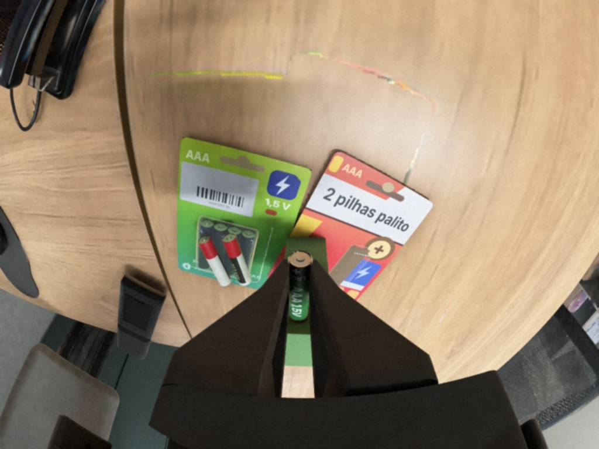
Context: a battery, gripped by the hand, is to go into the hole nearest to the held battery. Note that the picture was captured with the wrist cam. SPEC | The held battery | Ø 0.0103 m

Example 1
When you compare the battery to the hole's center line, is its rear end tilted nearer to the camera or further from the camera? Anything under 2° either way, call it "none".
Nearer
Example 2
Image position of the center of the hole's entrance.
[298, 314]
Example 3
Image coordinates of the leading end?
[298, 313]
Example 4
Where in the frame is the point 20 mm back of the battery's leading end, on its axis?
[299, 291]
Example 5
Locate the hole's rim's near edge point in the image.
[298, 323]
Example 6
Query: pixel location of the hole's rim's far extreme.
[299, 305]
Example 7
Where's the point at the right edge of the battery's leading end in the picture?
[307, 313]
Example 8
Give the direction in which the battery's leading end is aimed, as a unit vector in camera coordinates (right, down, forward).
[-0.02, 0.77, 0.64]
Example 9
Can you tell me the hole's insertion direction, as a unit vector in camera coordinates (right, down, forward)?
[-0.04, 0.83, 0.56]
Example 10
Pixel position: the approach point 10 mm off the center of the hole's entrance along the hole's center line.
[299, 302]
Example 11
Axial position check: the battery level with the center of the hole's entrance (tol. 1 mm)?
Yes
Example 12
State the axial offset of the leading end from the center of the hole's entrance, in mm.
1
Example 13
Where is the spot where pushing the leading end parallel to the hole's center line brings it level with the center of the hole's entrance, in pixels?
[298, 313]
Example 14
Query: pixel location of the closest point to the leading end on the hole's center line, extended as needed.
[298, 313]
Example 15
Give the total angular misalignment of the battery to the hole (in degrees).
5
